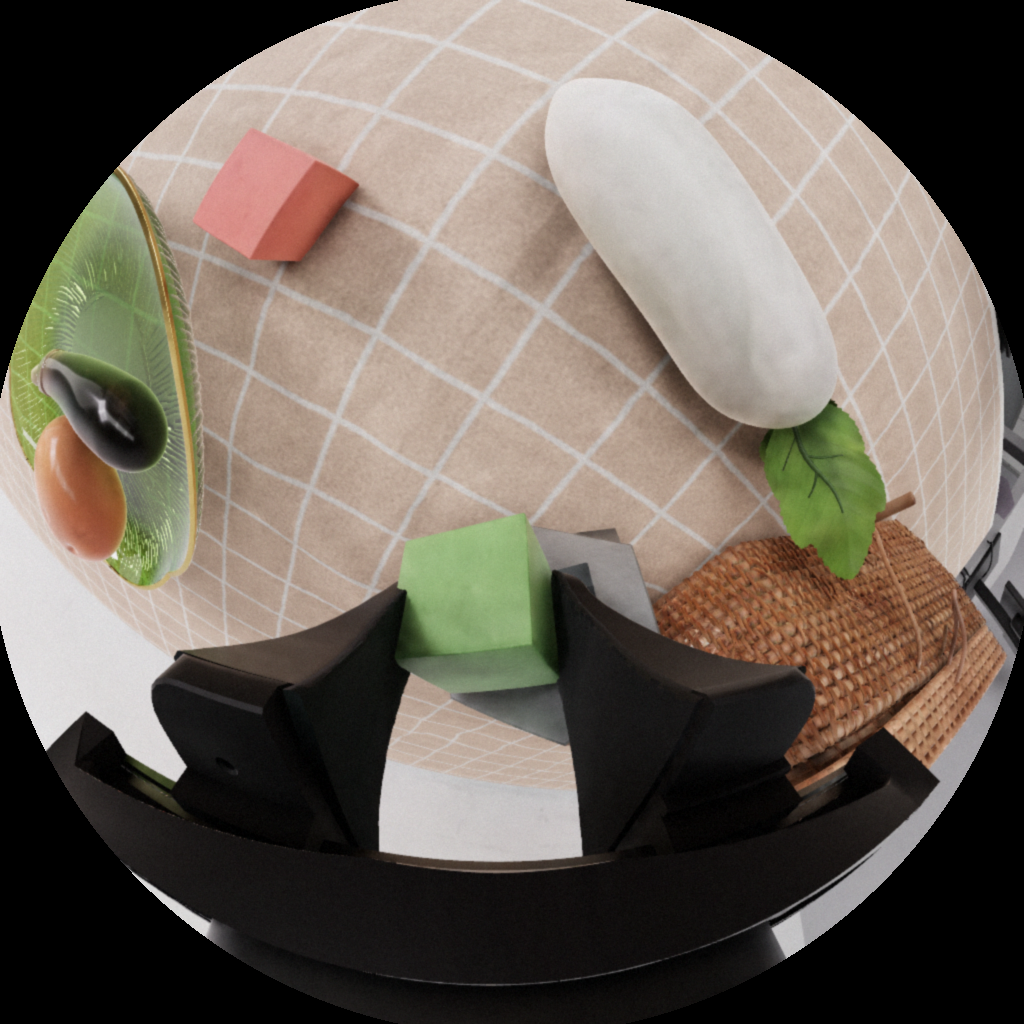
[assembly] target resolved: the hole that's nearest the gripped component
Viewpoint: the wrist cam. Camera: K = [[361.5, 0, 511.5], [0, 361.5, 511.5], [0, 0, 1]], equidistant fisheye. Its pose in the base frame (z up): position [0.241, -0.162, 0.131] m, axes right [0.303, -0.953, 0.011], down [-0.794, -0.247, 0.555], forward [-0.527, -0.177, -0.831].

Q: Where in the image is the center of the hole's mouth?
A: (544, 622)

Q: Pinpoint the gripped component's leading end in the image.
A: (504, 636)

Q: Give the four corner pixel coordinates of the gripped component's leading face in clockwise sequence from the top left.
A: (455, 597), (555, 578), (566, 682), (451, 694)

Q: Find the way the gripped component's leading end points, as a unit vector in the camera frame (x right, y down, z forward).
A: [0.31, 0.62, 0.72]

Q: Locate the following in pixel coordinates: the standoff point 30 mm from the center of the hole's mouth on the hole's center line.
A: (519, 587)

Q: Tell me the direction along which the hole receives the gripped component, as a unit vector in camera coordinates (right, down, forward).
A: [0.29, 0.57, 0.77]

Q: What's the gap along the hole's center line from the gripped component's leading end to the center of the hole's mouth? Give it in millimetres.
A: 9.2 mm

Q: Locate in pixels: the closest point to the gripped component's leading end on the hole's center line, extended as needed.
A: (538, 613)

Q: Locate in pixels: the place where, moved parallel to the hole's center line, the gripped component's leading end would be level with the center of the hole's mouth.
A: (513, 644)

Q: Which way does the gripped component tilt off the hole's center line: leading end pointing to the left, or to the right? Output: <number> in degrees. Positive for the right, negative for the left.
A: 1

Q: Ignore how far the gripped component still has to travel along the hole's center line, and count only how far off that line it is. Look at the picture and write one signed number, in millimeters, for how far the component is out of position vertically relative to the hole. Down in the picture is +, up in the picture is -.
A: +6.4 mm

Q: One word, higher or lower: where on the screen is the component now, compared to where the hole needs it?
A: lower

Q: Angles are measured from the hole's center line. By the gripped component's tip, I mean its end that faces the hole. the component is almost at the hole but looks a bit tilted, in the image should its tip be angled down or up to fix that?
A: its tip should be angled up.

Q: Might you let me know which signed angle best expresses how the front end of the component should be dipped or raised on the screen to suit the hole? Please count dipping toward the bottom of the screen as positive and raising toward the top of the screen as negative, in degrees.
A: -4°

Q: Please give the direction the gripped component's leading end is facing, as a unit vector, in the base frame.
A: [-0.78, -0.58, -0.25]

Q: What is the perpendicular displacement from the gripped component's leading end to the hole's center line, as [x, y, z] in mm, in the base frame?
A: [7.9, -8.1, -4.8]

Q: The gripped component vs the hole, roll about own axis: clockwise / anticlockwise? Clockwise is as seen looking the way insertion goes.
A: clockwise

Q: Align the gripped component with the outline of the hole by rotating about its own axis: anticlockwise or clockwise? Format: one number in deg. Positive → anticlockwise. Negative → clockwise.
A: 3

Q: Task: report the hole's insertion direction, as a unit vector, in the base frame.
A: [-0.77, -0.55, -0.32]

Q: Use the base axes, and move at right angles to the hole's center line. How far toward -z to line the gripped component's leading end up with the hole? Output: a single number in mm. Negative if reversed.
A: 4.8
